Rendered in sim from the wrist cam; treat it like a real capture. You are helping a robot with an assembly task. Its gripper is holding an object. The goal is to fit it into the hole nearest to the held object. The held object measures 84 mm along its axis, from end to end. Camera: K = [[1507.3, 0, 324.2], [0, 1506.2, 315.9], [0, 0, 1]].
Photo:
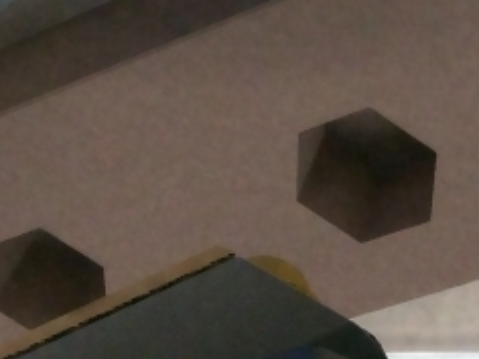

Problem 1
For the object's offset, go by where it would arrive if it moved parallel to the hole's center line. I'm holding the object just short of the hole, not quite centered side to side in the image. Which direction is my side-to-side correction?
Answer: Rightward.
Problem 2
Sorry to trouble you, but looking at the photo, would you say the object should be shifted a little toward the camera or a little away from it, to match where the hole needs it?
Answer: away
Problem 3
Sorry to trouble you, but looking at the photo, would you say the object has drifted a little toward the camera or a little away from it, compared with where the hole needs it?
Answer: toward
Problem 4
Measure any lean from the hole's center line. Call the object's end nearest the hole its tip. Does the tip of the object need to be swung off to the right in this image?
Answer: Yes.
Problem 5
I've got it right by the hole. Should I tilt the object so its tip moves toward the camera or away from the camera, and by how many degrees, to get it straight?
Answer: Tip toward the camera, 14.1°
